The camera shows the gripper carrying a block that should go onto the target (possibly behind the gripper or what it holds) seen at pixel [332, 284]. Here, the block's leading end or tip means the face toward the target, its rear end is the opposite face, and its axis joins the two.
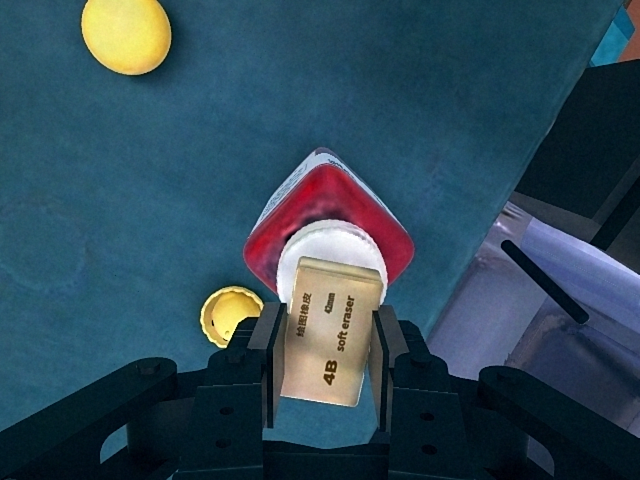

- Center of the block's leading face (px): (328, 324)
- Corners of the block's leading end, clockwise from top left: (299, 255), (381, 269), (355, 388), (278, 375)
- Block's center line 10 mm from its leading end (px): (328, 337)
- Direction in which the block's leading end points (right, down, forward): [0.02, -0.24, 0.97]
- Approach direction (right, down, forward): [-0.01, -0.24, 0.97]
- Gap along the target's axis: 12.8 mm
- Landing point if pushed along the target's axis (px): (327, 309)
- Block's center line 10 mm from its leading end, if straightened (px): (329, 337)
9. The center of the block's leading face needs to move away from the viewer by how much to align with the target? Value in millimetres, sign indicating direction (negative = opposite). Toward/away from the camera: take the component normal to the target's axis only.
-9.4
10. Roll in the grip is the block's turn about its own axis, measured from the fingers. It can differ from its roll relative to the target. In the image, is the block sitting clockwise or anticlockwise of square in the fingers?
clockwise
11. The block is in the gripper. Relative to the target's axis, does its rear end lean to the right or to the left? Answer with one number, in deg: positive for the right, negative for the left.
-2
